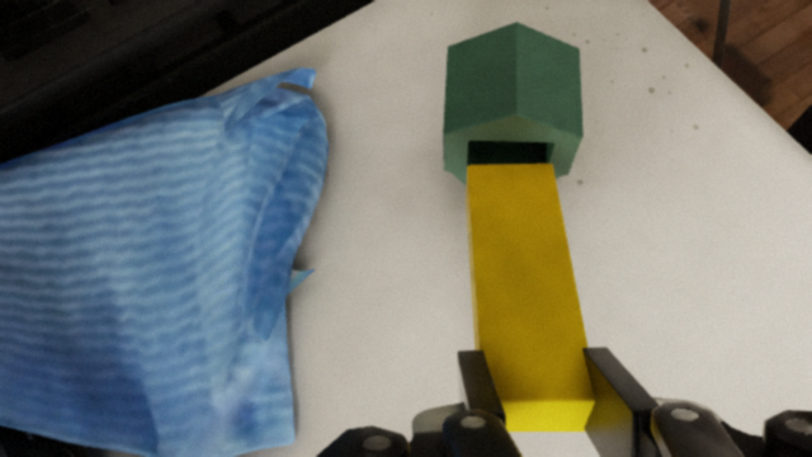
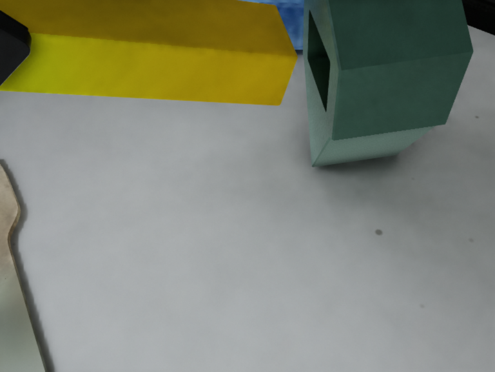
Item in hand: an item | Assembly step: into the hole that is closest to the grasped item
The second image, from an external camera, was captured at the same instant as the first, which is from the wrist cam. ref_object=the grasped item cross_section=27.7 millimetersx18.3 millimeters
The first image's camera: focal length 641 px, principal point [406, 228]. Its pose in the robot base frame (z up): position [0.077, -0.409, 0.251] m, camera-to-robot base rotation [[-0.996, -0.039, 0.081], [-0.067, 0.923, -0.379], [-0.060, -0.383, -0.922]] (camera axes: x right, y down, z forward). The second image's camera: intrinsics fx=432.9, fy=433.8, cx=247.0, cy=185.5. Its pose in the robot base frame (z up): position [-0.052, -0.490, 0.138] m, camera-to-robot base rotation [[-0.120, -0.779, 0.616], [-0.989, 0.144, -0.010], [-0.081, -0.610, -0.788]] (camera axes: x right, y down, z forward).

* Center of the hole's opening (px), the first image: [509, 155]
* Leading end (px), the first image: [507, 182]
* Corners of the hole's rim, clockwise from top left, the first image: [468, 140], [555, 142], [546, 169], [466, 167]
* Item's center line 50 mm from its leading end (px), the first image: [523, 308]
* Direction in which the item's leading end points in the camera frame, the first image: [0.01, -0.76, 0.65]
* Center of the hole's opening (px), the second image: [317, 60]
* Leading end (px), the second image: [278, 55]
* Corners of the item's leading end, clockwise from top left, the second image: [276, 3], [299, 56], [280, 107], [262, 53]
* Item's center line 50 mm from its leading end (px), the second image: [110, 39]
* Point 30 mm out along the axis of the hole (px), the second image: [224, 73]
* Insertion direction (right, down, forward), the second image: [0.99, -0.14, 0.01]
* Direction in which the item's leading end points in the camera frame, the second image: [0.96, 0.00, 0.29]
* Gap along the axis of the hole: 12 mm
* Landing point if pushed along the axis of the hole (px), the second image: [317, 49]
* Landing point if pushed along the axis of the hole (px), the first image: [507, 150]

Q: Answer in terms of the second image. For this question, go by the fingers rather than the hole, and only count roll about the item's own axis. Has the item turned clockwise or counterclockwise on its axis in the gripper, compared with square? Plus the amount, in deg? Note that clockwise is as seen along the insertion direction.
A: Counterclockwise, 1°

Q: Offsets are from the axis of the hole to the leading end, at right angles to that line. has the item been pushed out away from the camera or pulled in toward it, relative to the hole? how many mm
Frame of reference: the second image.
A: pulled in toward the camera, 2 mm

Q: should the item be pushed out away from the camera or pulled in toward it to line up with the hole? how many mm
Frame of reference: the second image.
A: pushed out away from the camera, 2 mm

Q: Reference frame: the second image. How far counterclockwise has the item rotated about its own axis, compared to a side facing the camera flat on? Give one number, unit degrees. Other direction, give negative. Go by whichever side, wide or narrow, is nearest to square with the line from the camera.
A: -33

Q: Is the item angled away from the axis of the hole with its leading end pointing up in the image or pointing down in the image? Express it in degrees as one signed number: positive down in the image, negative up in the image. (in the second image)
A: 12

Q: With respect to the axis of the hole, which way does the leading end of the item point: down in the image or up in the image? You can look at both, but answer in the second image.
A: Down

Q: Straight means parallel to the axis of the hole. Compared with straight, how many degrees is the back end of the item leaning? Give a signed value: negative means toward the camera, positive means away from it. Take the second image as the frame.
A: -14°

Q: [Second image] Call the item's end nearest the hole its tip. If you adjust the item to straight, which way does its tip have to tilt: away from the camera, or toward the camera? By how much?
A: Toward the camera, 14 degrees
